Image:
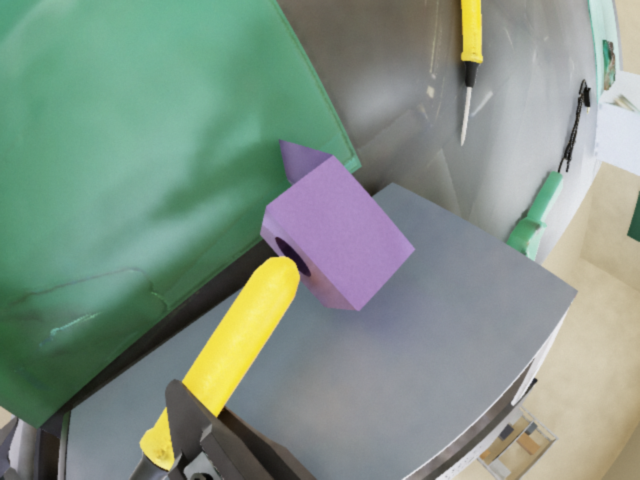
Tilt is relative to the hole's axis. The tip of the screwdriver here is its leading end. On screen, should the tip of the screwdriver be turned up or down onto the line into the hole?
down
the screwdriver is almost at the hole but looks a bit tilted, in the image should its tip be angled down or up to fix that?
its tip should be angled down.
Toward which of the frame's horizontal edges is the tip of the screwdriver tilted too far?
Toward the top edge
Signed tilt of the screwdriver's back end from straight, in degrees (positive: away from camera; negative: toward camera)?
-10°
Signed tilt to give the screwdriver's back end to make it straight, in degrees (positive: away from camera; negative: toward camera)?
+10°
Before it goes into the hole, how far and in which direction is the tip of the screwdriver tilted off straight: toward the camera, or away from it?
10° away from the camera
